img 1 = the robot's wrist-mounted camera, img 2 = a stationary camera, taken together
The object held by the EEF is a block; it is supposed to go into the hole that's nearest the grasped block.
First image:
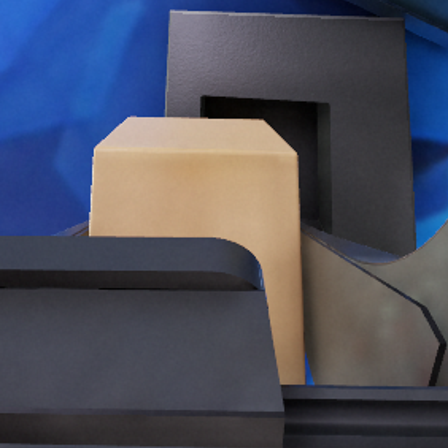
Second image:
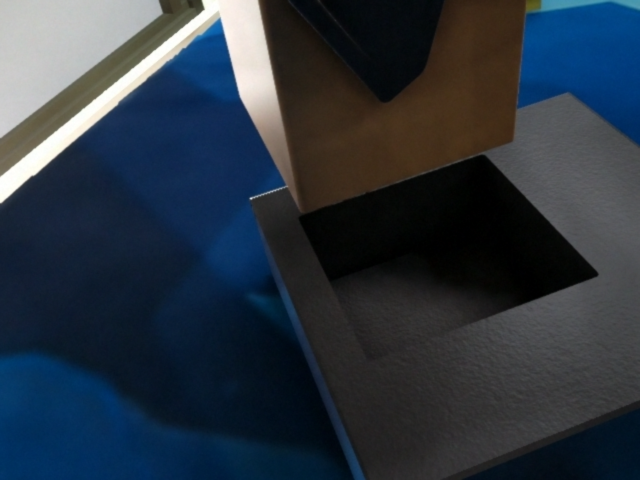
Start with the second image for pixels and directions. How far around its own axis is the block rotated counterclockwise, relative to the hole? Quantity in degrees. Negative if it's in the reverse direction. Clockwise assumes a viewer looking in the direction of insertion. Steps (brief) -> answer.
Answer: Across its leading end, its midline runs from (267, 151) to (461, 87)
Matched to the hole, that would run from (266, 149) to (463, 89)
So it's rolled about 2° counterclockwise
Final answer: +2
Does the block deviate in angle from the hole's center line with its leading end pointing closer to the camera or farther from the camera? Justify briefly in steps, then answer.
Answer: If it were straight, the block would be seen about 58° from end-on
It's seen about 54° from end-on
Its tail end leans 58 - 54 = 4° closer to the camera, so its leading end points farther from the camera
Final answer: farther
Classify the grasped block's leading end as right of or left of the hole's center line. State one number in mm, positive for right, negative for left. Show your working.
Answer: Leading end at (367, 118), hole at (434, 243)
Gap along the axis ≈ 26.4 mm
Pushed straight in, it lands at (377, 191)
Its miss has a component of 49.6 px left
Scale that way ≈ 3.43 px/mm
Offset = 49.6 / 3.43 = 14.5 mm
Final answer: -14.5
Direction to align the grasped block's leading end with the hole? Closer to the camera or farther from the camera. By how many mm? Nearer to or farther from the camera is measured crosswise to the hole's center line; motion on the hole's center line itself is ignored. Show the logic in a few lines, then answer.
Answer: The second image: leading end at (367, 118), hole at (434, 243)
The first image: leading end at (194, 193), hole at (263, 168)
Let g be the gap along the axis, d the offset away from the second image's camera, and s the offset to the right in the second image
s ≈ -14.4 mm
In the second image it looks 36.9 mm out along the axis: 0.74 g + 0.67 d + 0.03 s = 36.9
In the first image it looks -30.1 mm across the axis (right is positive): -0.82 d + 0.57 s = -30.1
Solving: g = 26.3 mm, d = 26.7 mm
Final answer: 26.7 mm closer
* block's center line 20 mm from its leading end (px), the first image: (194, 211)
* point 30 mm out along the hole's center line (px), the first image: (269, 189)
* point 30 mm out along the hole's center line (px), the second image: (426, 155)
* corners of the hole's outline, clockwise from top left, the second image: (297, 216), (483, 153), (600, 275), (368, 361)
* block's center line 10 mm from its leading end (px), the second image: (364, 88)
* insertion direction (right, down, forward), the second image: [0.17, 0.74, 0.65]
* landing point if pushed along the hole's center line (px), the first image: (199, 174)
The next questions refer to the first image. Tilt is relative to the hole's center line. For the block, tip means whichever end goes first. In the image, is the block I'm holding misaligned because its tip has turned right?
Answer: No
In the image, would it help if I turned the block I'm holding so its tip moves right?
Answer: Yes
